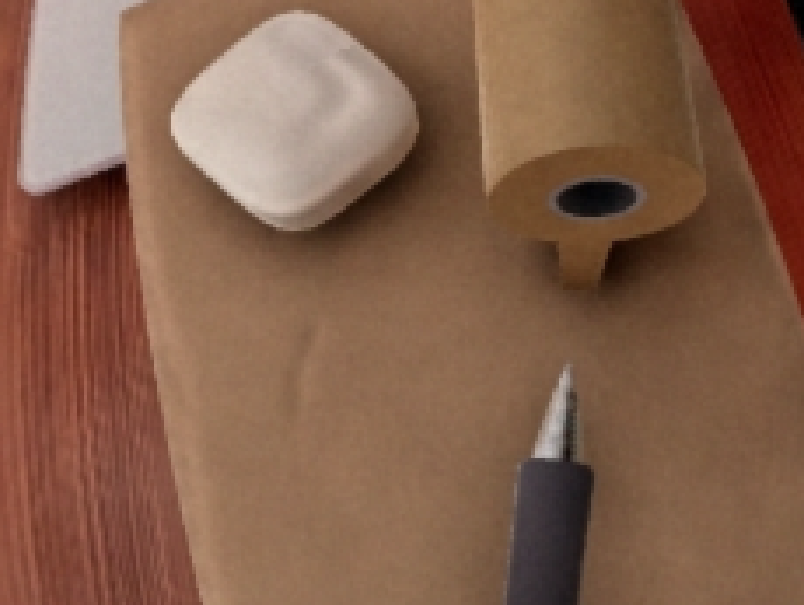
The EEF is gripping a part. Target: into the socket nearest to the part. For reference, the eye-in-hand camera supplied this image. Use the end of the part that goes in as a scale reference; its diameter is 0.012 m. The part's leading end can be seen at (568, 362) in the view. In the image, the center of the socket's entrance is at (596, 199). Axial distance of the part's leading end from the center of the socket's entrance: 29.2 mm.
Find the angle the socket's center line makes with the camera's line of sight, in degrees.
62

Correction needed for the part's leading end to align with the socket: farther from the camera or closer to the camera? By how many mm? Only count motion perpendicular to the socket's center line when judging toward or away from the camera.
1.5 mm farther

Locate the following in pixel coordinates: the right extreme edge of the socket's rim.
(637, 196)

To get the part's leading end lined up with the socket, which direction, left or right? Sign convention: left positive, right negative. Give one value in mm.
-6.8

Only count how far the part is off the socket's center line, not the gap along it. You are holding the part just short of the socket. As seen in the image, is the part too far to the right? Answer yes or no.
No

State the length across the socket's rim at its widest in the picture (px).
81

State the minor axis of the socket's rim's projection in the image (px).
36

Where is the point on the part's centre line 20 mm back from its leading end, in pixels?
(554, 488)

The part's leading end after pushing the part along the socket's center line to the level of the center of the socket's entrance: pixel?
(554, 198)

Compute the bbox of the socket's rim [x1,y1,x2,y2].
[556, 180, 637, 217]

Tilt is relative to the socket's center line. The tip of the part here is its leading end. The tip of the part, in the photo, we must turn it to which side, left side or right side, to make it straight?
left
